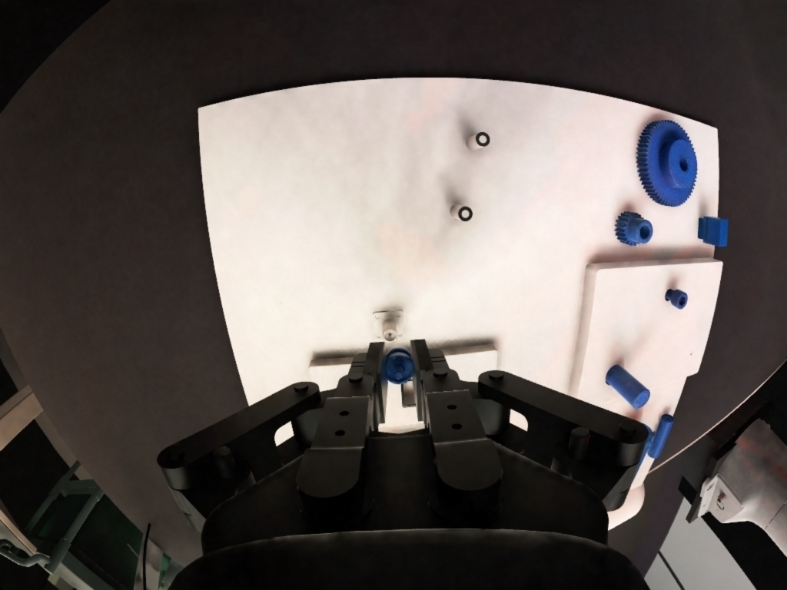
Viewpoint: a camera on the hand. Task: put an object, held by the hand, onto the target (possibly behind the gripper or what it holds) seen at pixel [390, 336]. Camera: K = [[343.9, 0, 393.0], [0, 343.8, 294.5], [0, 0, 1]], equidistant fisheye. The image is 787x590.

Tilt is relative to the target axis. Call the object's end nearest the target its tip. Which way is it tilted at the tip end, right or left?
right
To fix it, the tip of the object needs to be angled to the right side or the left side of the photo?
It needs to be angled to the left side.
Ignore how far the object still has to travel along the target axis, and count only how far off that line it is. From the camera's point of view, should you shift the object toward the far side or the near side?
The near side
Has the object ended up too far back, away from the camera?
Yes
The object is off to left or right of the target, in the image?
Right
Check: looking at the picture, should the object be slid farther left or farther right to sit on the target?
Farther left
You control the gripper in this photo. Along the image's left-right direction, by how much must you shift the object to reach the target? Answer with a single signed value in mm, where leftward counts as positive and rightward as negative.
+2.7 mm
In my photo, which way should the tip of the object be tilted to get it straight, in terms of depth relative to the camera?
Toward the camera
